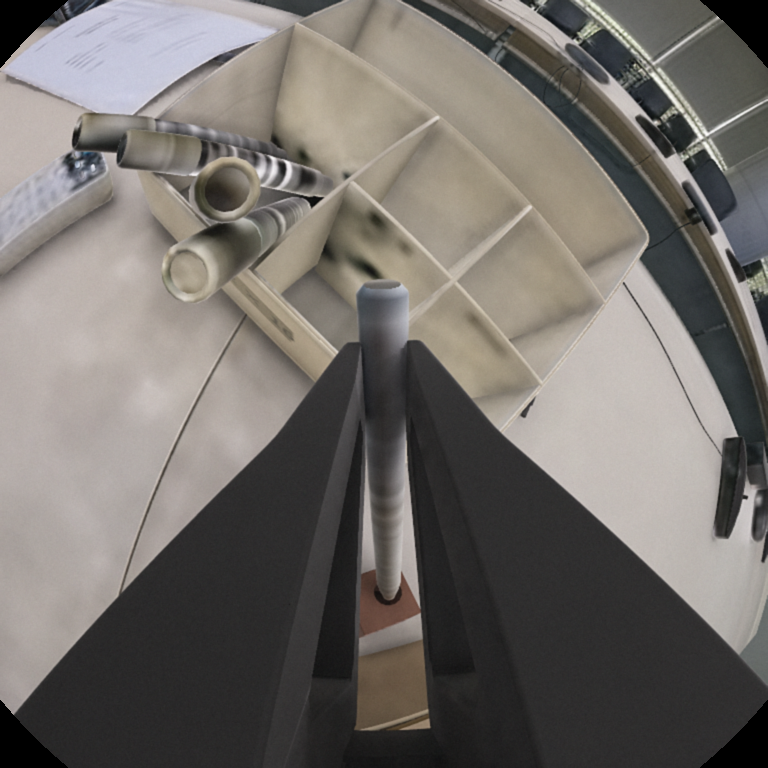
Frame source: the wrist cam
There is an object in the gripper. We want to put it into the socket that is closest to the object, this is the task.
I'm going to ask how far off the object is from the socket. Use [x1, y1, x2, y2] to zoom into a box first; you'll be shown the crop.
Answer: [340, 540, 440, 640]
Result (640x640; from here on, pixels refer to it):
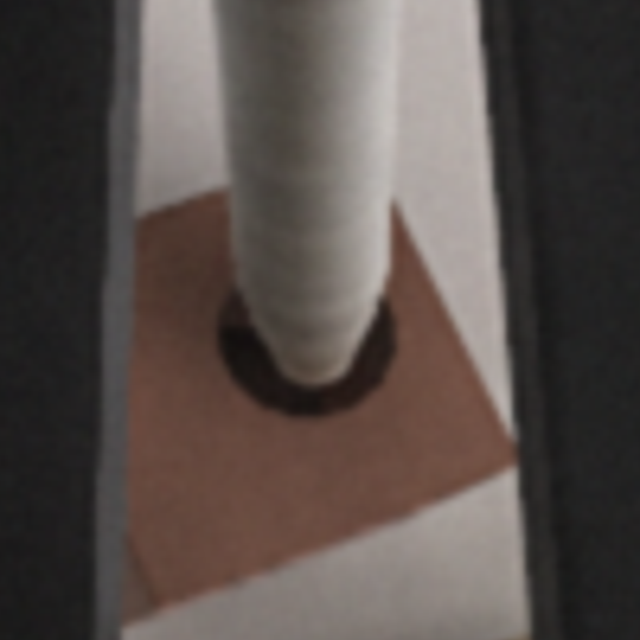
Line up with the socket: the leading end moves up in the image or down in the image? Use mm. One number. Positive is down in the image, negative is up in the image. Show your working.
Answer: Leading end at [313, 354], socket at [307, 333]
Gap along the axis ≈ 1.5 mm
Pushed straight in, it lands at [309, 358]
Its miss has a component of 24.4 px down in the image
Scale that way ≈ 13.04 px/mm
Offset = 24.4 / 13.04 = 1.9 mm
So: -1.9
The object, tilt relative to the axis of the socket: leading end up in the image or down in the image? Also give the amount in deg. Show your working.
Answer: Leading end at [313, 354]
50 mm back along its center line: [306, 8]
If it were straight, that would be at [491, 177]
The difference has a component of 173.9 px up in the image
At about 17.88 px/mm, that's 173.9 / 17.88 = 9.7 mm
Its rear end leans asin(9.7 / 50) = 11° that way, so its leading end points down in the image
So: down, 11 deg
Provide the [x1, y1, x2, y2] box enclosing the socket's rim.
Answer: [218, 251, 396, 417]
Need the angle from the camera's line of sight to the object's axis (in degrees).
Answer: 22 deg
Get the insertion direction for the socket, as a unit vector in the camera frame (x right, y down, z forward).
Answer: [-0.17, 0.71, 0.68]
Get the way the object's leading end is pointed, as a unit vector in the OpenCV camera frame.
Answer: [0.02, 0.84, 0.54]
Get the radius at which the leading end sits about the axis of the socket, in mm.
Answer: 1.9 mm
